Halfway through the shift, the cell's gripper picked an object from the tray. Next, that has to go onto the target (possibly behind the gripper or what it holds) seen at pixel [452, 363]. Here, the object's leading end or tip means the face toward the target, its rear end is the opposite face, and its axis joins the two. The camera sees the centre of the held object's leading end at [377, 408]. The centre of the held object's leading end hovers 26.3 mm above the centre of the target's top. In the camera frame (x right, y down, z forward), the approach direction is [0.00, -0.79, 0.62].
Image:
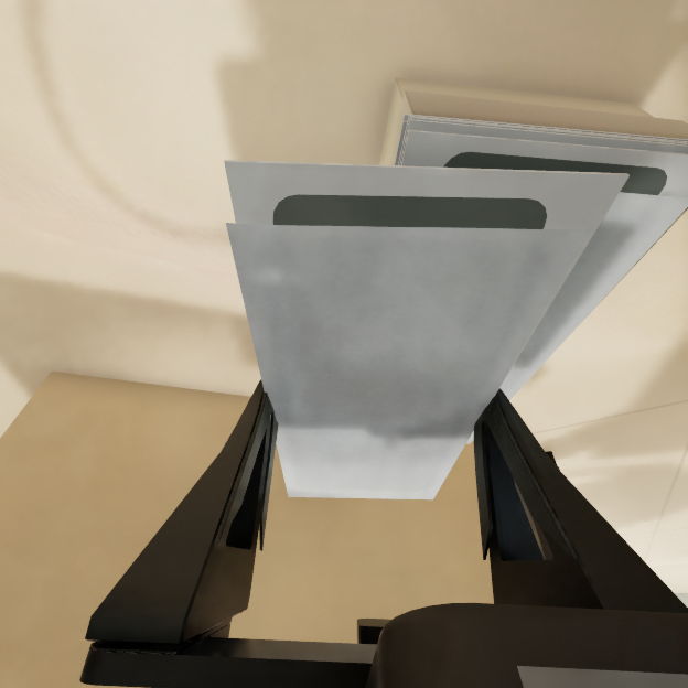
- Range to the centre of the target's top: 16.6 cm
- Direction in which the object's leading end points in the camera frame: [0.01, -0.73, 0.68]
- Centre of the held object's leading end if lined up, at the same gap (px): [465, 415]
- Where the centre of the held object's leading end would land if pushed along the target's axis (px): [373, 355]
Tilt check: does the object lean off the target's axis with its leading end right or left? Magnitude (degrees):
Left, 1°
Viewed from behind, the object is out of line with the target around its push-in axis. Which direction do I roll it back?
Clockwise
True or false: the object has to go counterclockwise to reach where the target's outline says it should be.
False.
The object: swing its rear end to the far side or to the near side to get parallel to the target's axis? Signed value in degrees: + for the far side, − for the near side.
+5
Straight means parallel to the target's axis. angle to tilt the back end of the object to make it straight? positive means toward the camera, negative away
-5°
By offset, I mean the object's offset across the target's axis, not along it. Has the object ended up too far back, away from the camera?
No
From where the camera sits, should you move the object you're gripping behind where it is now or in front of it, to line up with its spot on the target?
Behind
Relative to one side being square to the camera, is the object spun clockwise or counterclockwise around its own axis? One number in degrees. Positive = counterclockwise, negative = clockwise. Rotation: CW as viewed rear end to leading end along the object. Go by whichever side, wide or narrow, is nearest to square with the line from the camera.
-9
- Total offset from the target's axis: 36.3 mm
